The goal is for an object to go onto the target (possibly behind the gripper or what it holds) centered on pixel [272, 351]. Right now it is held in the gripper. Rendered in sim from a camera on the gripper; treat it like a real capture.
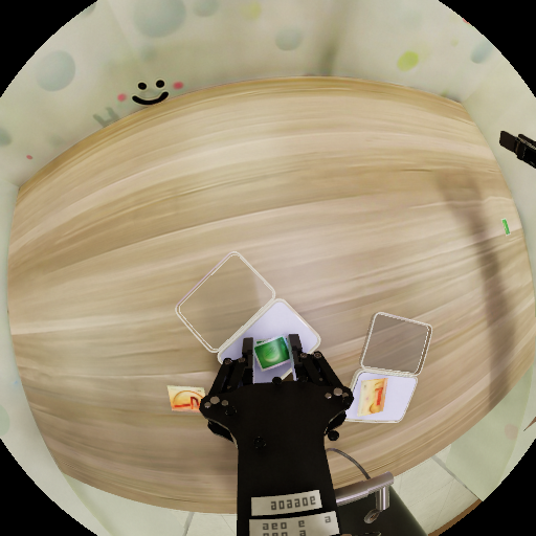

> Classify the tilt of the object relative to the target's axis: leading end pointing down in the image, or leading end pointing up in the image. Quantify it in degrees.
Hard to tell from this view: somewhere between 10 deg up and 20 deg down. A closer look or another angle would help.
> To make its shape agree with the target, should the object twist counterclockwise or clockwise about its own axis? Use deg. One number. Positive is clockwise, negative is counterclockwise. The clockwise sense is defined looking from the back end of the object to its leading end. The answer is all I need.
15
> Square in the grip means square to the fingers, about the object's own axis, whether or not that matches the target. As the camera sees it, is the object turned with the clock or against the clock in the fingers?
against
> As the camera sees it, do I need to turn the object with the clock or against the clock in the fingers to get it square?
with
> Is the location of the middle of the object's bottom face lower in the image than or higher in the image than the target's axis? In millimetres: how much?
lower, 0.2 mm
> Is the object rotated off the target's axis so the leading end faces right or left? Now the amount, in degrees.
Unclear from this view: probably between 27 deg left and 4 deg right. A closer look or another angle would help.
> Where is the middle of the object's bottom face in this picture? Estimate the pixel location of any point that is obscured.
(272, 352)
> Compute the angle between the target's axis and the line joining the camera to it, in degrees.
14 deg
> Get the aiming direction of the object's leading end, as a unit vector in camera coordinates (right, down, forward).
[-0.01, 0.16, 0.99]
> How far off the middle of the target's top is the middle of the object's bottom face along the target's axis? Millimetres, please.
Can't tell exactly from nearly end-on: roughly 0 to 14 mm. A side view would help.
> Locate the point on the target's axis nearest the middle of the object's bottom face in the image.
(273, 352)
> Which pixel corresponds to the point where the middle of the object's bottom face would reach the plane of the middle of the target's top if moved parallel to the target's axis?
(272, 351)
